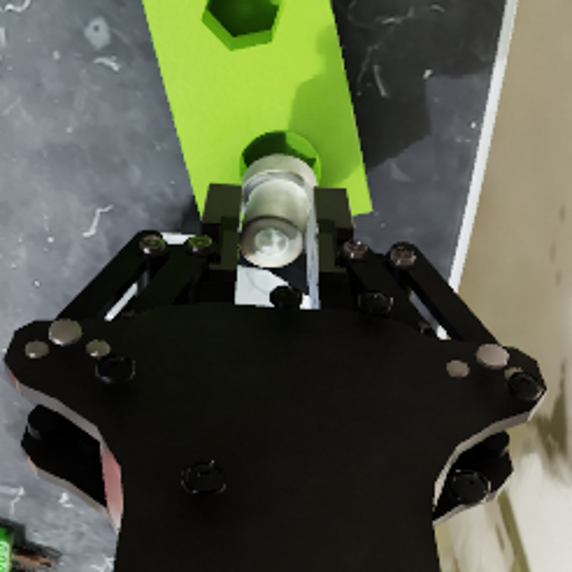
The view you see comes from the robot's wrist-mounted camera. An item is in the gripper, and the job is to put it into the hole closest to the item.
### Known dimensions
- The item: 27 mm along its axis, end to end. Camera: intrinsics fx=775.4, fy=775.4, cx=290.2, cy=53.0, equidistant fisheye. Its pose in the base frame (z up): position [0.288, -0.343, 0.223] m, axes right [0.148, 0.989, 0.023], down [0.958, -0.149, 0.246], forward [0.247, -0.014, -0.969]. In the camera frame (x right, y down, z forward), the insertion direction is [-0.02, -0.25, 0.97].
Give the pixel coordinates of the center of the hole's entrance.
(280, 170)
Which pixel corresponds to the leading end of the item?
(279, 186)
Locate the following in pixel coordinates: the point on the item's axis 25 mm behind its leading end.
(279, 244)
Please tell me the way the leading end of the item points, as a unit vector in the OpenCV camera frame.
[-0.01, -0.41, 0.91]
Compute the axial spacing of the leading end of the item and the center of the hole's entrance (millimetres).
6.9 mm
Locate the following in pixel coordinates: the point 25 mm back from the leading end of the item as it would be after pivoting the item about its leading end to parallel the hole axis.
(280, 229)
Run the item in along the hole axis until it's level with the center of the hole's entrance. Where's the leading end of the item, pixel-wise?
(279, 175)
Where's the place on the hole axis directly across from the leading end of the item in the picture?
(280, 180)
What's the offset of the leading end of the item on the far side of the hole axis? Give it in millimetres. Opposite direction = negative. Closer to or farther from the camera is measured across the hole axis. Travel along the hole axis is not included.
1.6
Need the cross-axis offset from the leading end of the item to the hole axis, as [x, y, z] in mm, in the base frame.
[-1.6, 0.5, 0.0]
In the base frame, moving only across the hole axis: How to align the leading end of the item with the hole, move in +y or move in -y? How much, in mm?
+y, 0.5 mm
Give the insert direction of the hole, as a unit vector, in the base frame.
[0.00, 0.00, -1.00]
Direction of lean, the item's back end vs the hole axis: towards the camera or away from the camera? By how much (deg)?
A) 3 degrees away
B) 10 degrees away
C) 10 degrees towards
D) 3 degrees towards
B
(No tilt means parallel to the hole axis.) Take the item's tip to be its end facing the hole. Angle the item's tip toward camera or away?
away
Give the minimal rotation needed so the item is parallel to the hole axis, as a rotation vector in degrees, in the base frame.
[-2, -10, 0]
